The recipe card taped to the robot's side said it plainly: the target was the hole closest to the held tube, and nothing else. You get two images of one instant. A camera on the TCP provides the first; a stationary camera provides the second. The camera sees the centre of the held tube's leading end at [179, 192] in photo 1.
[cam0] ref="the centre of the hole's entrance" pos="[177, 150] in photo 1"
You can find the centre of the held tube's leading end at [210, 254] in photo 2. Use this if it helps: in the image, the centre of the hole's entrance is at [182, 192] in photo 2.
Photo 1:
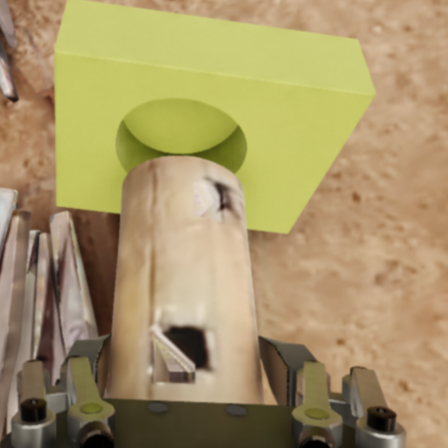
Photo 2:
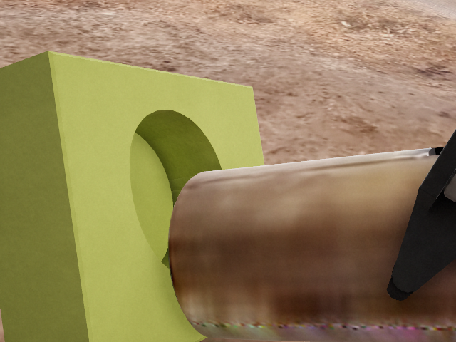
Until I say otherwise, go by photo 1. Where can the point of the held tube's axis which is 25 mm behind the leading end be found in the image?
[179, 233]

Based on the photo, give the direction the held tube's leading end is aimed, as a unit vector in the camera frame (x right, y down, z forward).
[0.04, -0.83, 0.55]

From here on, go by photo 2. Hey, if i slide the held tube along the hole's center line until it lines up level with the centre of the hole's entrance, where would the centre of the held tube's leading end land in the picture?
[200, 255]

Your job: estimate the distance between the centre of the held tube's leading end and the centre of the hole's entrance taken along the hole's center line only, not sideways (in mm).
5 mm

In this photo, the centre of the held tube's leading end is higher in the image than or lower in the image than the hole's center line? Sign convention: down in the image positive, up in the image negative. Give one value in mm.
25

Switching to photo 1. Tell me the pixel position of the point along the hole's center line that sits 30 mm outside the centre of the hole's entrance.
[176, 199]

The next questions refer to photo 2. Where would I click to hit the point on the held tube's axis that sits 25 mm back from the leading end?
[267, 252]

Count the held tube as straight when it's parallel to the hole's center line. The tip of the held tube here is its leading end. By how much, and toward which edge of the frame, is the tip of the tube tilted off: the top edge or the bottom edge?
4° toward the top edge

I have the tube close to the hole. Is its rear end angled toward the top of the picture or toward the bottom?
Bottom

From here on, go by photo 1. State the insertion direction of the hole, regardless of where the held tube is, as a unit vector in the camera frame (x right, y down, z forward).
[0.06, -0.79, 0.60]

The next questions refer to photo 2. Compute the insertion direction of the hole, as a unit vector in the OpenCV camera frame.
[-0.85, 0.15, 0.50]

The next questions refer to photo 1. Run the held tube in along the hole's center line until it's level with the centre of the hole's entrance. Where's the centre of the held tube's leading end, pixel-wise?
[179, 185]

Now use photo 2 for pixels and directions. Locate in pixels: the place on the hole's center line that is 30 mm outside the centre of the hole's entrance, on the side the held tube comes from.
[249, 181]

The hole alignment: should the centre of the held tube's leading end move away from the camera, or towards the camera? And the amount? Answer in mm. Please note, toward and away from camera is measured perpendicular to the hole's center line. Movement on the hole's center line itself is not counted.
Towards, 7 mm

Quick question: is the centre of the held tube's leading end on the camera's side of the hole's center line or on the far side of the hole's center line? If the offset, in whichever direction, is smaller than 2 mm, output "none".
Far side

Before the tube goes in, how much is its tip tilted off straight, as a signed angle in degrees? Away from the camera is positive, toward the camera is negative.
-2°

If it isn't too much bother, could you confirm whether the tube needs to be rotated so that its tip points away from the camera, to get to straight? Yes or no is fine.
Yes

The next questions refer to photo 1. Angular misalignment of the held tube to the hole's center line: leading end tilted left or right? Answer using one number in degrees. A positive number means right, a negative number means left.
-1

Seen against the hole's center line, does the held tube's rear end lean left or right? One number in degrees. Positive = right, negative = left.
1

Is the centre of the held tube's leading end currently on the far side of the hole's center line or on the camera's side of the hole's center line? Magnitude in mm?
Far side, 26 mm
